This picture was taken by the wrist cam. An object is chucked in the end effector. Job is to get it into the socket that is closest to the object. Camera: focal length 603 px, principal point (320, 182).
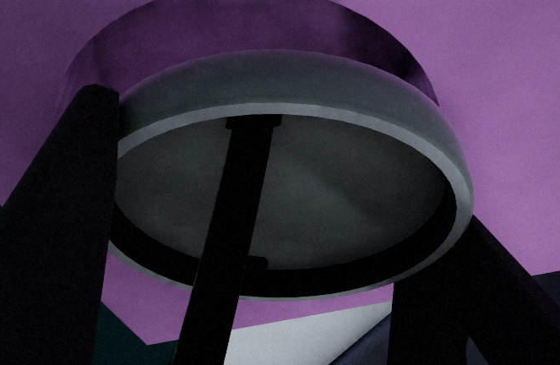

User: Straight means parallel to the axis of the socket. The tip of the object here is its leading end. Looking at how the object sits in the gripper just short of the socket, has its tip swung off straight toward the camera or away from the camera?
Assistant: Its tip has swung 8° toward the camera.
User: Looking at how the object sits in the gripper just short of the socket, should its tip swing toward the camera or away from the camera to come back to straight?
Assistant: Its tip should swing 8° away from the camera.
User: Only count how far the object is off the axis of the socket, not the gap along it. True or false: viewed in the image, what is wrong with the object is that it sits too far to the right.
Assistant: True
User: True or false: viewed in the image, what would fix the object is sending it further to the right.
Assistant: False
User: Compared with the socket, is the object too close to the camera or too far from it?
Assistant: Too close
